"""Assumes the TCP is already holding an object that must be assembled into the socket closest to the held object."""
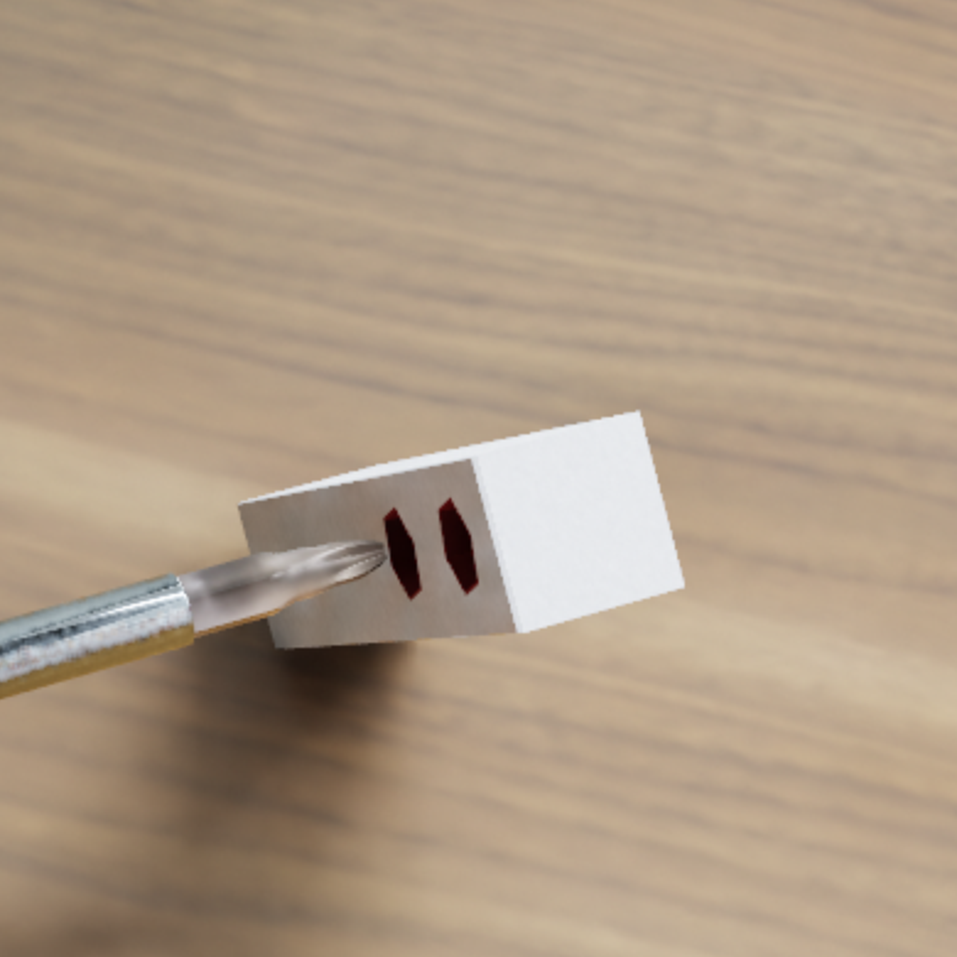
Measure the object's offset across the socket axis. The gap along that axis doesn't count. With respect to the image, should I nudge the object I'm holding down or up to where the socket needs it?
down
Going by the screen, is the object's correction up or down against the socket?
The correction is down on the screen.
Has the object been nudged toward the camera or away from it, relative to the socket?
Toward it
